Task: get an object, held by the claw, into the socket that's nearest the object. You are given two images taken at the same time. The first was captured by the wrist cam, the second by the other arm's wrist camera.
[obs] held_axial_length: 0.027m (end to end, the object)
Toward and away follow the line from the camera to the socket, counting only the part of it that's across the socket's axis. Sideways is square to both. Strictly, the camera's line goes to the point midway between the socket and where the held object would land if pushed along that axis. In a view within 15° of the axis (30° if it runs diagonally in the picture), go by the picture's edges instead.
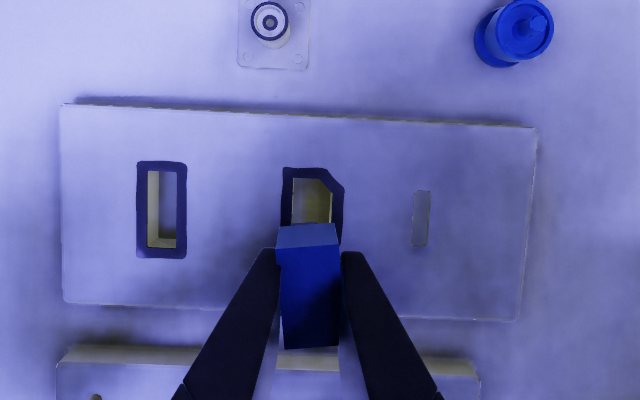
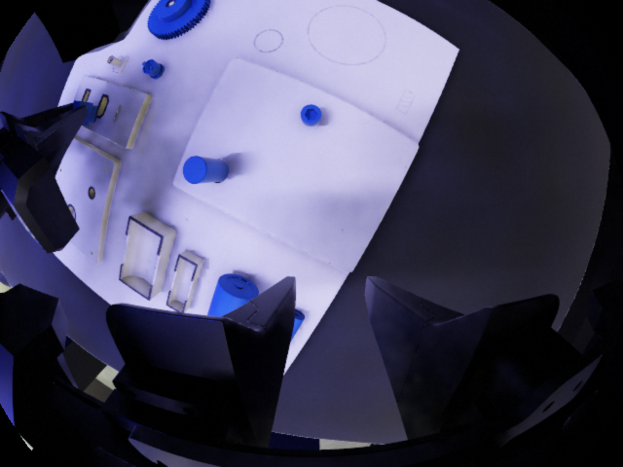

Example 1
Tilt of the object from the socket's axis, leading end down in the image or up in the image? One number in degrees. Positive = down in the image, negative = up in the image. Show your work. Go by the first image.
Leading end at [309, 255]
20 mm back along its center line: [310, 285]
If it were straight, that would be at [310, 279]
The difference has a component of 5.8 px down in the image
At about 4.73 px/mm, that's 5.8 / 4.73 = 1.2 mm
Its rear end leans asin(1.2 / 20) = 3° that way, so its leading end points up in the image
Final answer: -3

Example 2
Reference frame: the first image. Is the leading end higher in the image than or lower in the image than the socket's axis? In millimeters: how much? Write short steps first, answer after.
Leading end at [309, 255], socket at [311, 215]
Gap along the axis ≈ 5.4 mm
Pushed straight in, it lands at [309, 249]
Its miss has a component of 34.2 px down in the image
Scale that way ≈ 3.92 px/mm
Offset = 34.2 / 3.92 = 8.7 mm
Final answer: 8.7 mm lower
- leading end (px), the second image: [95, 114]
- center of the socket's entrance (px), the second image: [102, 106]
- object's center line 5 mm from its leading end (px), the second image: [91, 114]
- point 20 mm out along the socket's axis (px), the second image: [87, 103]
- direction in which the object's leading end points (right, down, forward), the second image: [0.03, -0.29, 0.96]
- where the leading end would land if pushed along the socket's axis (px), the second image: [98, 115]
